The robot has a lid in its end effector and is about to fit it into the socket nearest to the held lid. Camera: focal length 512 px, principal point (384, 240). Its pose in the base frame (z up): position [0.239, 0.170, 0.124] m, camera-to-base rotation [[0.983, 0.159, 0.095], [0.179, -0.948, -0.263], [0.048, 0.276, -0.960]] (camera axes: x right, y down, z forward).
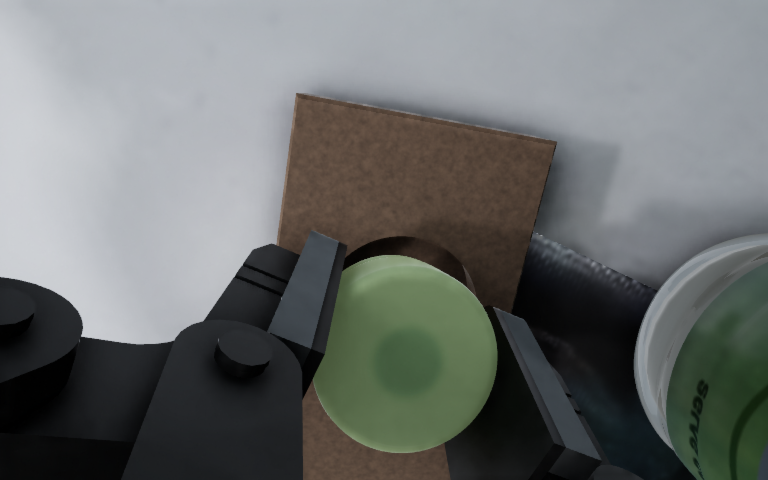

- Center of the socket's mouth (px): (399, 311)
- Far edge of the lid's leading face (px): (404, 410)
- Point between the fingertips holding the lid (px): (395, 336)
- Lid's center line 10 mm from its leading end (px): (399, 348)
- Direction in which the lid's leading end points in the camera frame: [-0.14, -0.05, 0.99]
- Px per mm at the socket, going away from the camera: 4.2
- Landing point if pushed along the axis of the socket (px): (384, 294)

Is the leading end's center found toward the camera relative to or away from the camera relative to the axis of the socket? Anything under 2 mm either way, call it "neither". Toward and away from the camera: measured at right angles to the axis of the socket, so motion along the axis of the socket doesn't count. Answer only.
Toward

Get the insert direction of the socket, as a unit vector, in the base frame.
[0.00, 0.00, -1.00]

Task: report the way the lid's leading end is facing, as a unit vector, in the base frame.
[-0.05, -0.24, -0.97]

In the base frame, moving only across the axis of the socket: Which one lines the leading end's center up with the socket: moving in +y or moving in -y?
-y

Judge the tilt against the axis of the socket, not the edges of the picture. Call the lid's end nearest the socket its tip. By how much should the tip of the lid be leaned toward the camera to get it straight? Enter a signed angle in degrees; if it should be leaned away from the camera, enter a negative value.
12°

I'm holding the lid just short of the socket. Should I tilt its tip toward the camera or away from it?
Toward the camera.

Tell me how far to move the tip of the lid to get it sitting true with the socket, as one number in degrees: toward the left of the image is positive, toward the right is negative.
-7°

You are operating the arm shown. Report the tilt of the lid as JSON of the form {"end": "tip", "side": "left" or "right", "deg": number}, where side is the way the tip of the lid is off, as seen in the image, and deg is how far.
{"end": "tip", "side": "left", "deg": 7}

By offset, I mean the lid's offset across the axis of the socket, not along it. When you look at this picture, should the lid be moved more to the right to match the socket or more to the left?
right
